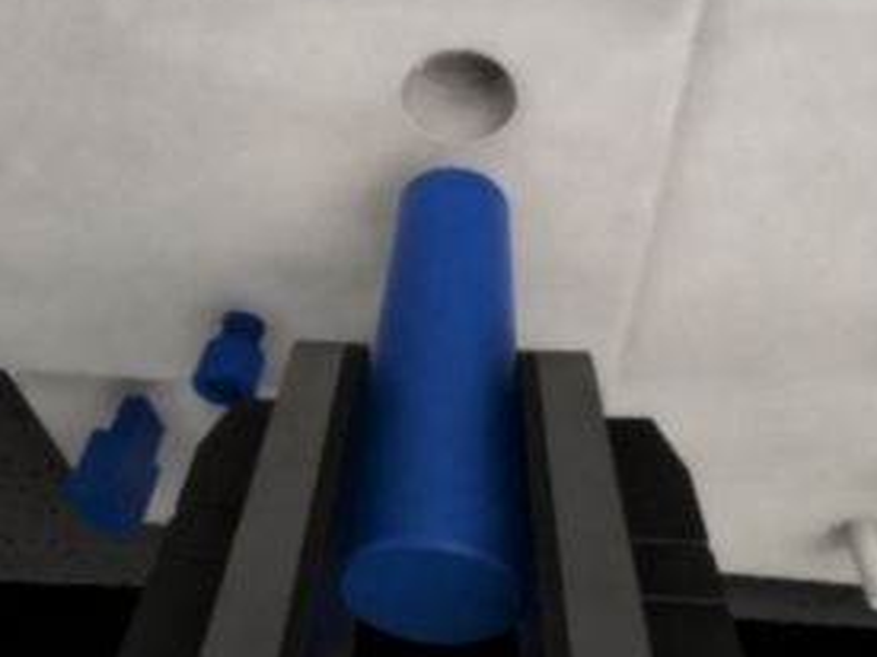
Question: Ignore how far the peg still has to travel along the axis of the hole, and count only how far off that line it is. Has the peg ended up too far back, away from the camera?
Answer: Yes
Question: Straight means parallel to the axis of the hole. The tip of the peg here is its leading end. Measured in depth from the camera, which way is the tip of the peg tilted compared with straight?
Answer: Away from the camera
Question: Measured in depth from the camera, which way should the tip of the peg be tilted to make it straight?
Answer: Toward the camera
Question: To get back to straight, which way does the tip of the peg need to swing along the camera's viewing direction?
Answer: Toward the camera
